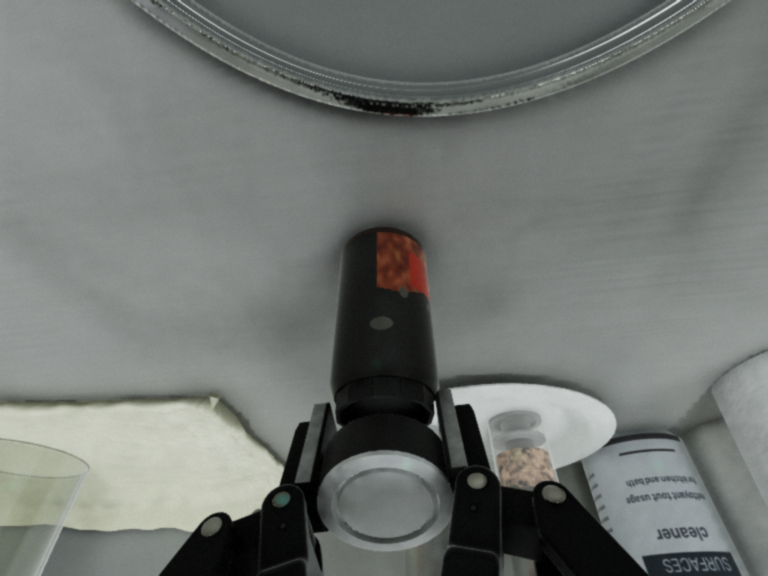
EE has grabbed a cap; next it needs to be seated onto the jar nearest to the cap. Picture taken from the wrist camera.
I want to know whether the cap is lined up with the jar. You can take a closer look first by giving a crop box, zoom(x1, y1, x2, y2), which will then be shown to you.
zoom(310, 370, 480, 540)
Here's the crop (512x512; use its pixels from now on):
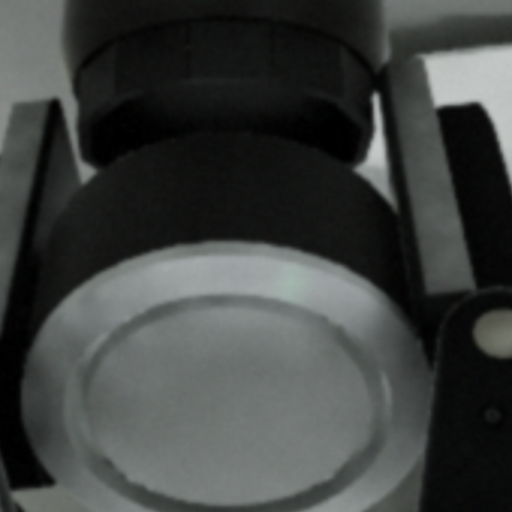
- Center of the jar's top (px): (225, 144)
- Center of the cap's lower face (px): (227, 277)
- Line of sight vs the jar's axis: 67°
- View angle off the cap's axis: 47°
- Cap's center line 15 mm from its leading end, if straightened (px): (229, 428)
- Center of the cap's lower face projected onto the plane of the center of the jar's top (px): (226, 150)
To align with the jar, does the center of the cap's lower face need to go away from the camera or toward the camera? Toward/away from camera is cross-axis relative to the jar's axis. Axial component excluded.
Toward
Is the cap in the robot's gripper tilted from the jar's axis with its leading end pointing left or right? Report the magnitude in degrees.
0°
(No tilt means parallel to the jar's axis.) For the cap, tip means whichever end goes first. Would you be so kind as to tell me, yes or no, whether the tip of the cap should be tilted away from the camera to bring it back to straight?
No
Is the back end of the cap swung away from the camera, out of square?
No
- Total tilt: 25°
